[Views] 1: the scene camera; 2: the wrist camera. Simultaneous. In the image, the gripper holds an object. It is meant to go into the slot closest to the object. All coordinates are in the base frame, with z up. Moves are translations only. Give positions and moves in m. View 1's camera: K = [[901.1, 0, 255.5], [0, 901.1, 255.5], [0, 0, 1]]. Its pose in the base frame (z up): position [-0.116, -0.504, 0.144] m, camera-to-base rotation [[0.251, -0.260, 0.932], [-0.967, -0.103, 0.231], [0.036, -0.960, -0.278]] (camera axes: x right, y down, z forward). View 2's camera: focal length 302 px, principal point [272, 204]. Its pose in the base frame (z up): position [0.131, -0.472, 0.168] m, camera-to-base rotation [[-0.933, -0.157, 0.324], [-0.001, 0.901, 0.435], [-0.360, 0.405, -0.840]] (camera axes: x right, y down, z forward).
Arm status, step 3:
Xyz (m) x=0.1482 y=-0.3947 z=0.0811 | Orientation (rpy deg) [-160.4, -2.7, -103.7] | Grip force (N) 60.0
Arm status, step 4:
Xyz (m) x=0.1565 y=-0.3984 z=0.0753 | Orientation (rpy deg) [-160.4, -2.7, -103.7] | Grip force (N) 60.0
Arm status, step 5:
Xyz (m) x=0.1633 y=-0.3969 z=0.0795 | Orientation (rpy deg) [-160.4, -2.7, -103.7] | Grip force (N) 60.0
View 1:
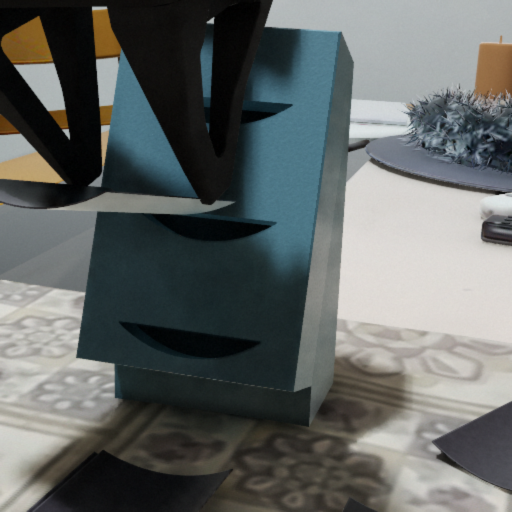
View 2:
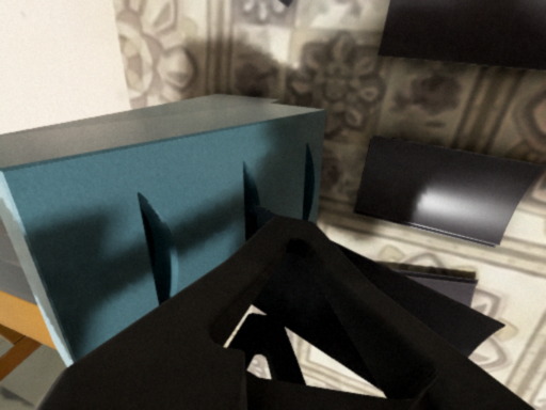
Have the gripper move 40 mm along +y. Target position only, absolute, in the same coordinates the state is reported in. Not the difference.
x=0.1633 y=-0.3569 z=0.0795

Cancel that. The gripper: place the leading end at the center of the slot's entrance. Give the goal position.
x=0.1663 y=-0.4082 z=0.0714

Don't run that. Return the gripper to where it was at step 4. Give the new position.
x=0.1565 y=-0.3984 z=0.0753
